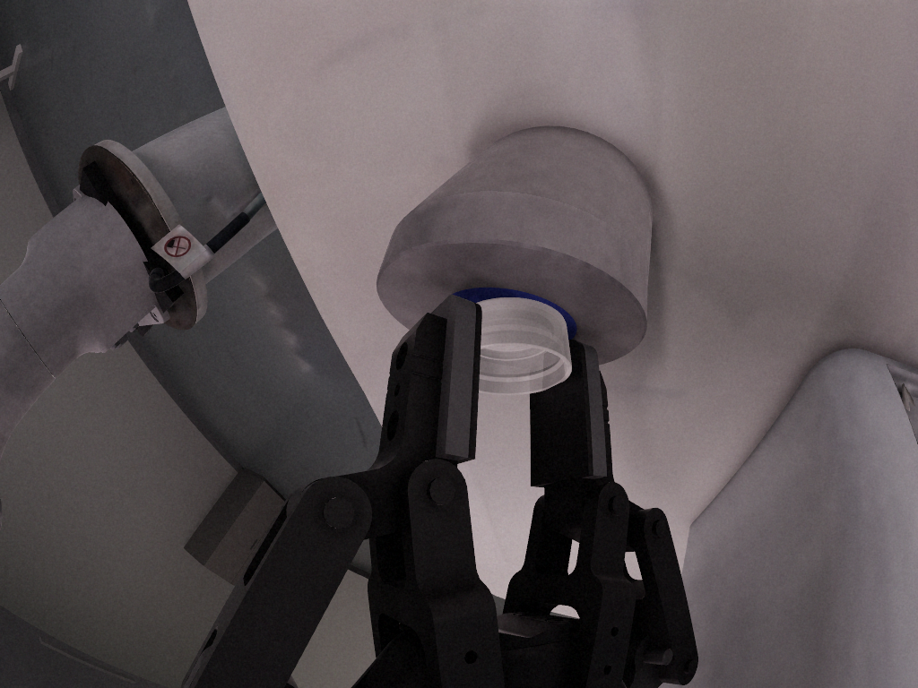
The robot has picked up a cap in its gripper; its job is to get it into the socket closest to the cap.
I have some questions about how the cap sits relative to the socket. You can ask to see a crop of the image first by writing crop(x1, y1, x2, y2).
crop(400, 210, 660, 470)
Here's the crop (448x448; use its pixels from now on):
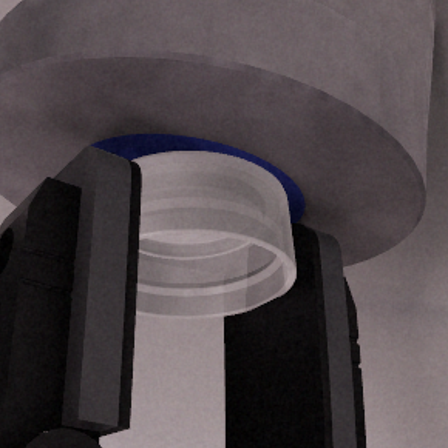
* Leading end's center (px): (186, 204)
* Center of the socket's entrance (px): (187, 194)
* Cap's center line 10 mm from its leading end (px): (187, 262)
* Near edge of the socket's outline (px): (195, 149)
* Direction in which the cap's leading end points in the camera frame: [0.04, -0.89, 0.46]
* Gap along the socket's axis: 5.1 mm
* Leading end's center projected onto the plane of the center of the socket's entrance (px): (191, 175)
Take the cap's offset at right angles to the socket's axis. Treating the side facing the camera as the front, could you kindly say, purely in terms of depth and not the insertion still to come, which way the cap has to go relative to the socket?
Toward the back
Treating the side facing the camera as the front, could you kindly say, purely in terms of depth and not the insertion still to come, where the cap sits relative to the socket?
In front of it
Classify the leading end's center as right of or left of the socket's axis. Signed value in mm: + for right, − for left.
0.2
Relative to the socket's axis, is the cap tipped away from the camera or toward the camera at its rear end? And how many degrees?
6.6 deg toward
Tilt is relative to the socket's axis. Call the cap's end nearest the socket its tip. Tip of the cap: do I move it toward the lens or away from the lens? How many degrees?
Toward the lens, 6.6°
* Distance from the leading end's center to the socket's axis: 7.3 mm
